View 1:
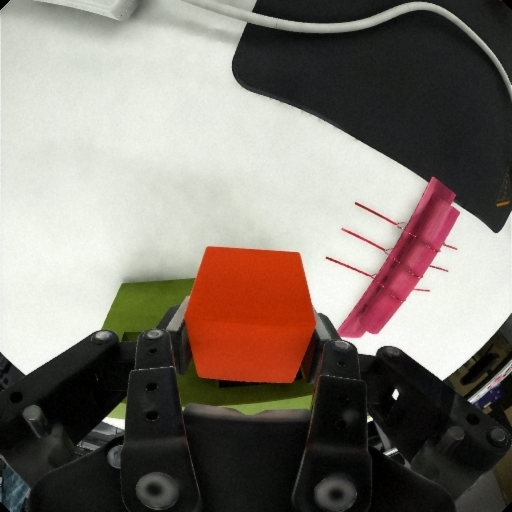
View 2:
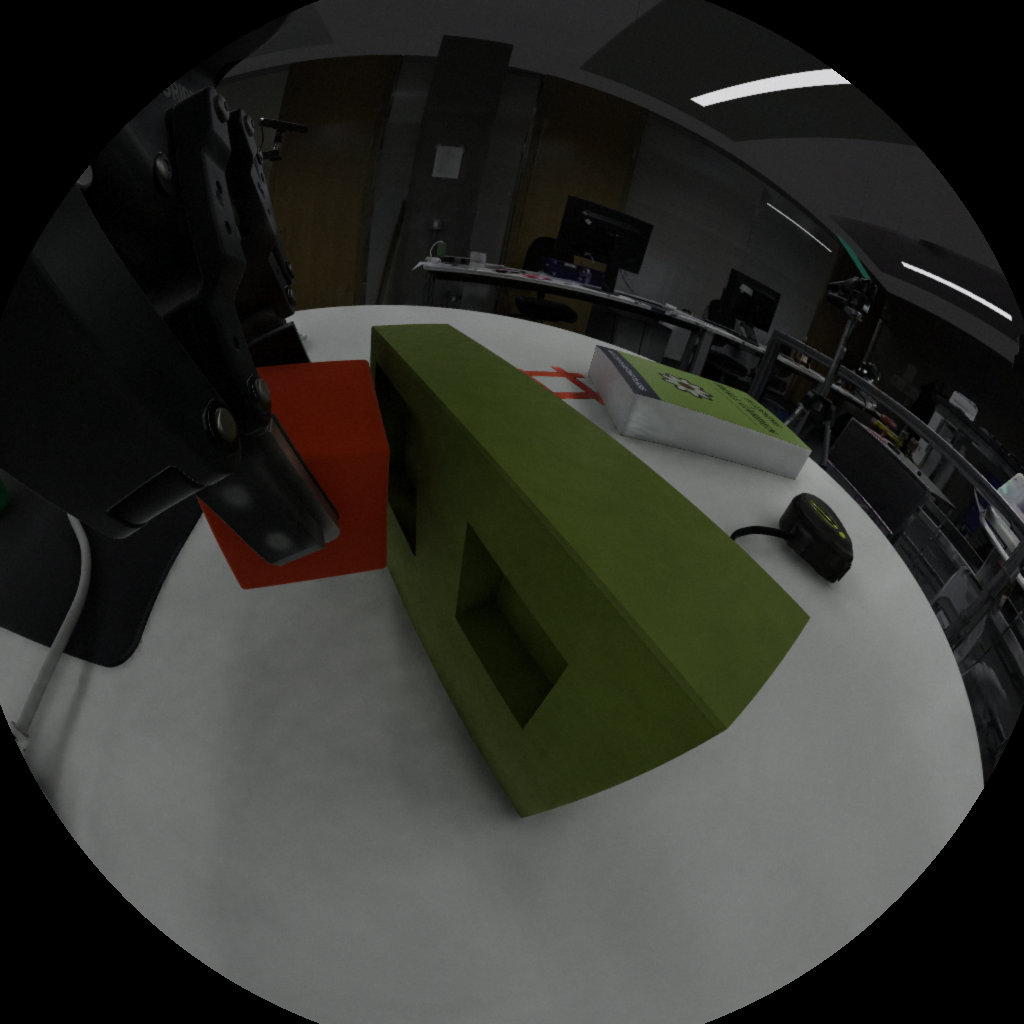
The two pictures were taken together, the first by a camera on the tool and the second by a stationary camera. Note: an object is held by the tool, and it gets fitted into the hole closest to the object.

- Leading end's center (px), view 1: (247, 344)
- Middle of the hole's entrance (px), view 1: (257, 347)
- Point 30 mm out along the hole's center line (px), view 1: (255, 314)
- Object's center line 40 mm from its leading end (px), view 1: (251, 294)
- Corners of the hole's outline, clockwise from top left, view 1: (215, 320), (290, 313), (308, 377), (215, 388)
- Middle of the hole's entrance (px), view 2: (392, 455)
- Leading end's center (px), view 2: (375, 461)
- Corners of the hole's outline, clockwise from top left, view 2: (375, 360), (419, 421), (415, 558), (376, 474)
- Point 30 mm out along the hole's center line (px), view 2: (305, 471)
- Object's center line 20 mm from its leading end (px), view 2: (313, 468)
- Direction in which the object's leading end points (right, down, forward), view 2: [0.89, -0.13, 0.45]
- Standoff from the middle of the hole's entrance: 7.5 mm
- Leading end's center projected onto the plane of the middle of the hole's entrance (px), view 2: (397, 457)
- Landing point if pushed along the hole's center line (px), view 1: (248, 351)
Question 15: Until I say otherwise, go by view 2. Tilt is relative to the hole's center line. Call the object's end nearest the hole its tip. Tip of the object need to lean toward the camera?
No
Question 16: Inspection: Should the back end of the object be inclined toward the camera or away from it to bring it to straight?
The back end should be inclined 4° toward the camera.
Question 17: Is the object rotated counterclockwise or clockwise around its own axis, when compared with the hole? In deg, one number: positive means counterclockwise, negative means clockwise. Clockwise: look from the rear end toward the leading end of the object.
-7
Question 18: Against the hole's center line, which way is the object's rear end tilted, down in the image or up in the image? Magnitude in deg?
Up, 4 degrees
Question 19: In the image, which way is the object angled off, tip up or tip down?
Tip down
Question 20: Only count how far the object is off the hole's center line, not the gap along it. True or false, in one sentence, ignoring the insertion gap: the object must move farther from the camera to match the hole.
True, it must move farther from the camera.
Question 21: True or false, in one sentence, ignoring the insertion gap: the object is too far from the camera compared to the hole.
False, it is not too far from the camera.
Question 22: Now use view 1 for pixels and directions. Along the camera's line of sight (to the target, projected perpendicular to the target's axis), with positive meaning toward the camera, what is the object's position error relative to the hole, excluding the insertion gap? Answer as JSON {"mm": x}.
{"mm": 2.6}
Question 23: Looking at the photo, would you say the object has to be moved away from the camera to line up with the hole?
Yes
